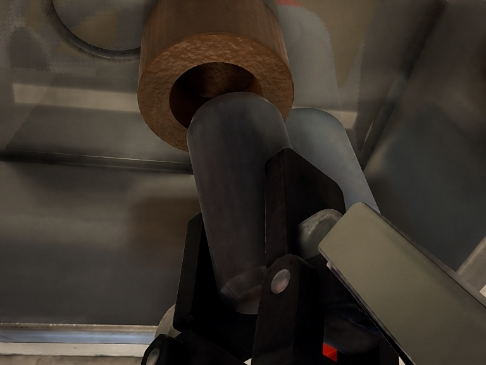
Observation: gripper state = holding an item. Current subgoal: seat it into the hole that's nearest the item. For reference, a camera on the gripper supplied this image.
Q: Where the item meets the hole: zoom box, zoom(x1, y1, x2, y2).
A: zoom(110, 10, 390, 290)
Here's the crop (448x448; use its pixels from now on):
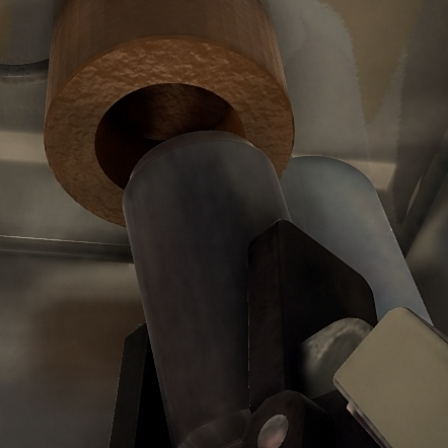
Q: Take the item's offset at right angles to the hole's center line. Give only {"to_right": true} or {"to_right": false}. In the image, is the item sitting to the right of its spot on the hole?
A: {"to_right": true}
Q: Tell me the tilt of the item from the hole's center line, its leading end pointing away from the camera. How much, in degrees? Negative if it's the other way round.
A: -11
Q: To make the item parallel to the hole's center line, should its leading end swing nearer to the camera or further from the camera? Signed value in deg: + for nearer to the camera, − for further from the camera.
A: -11
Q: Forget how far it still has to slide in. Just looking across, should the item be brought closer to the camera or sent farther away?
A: farther away
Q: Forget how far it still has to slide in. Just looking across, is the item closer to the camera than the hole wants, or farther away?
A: closer
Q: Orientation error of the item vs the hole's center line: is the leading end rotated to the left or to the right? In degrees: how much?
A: Left, 8°
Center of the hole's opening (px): (170, 145)
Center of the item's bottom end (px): (195, 174)
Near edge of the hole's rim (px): (164, 83)
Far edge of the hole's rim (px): (175, 201)
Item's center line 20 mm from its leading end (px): (219, 267)
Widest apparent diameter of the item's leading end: 138 px
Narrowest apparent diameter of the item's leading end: 84 px
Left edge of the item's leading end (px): (126, 187)
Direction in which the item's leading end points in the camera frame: [-0.21, -0.83, 0.51]
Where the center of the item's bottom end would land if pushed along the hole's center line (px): (191, 137)
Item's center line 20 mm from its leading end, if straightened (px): (202, 255)
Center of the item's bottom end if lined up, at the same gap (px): (173, 183)
